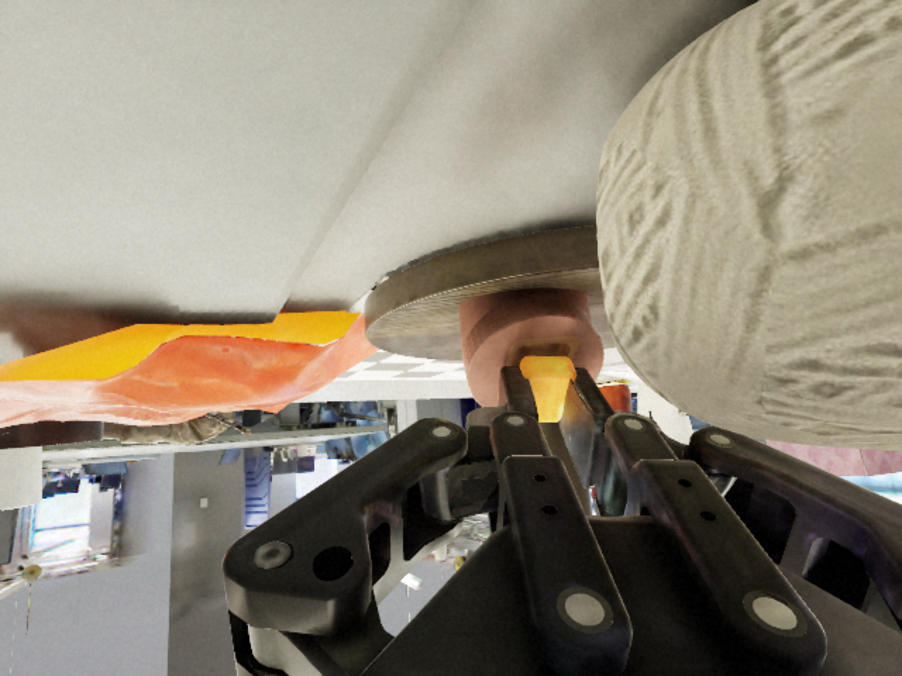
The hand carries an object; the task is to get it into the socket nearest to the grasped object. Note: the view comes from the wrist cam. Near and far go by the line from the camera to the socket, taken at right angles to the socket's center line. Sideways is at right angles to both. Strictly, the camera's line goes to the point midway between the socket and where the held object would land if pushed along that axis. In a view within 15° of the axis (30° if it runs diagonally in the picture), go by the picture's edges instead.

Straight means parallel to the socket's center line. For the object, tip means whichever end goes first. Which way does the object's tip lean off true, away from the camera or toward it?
Away

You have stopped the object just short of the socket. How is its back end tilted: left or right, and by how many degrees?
Left, 6.2°

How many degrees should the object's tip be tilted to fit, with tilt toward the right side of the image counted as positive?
-6.2°
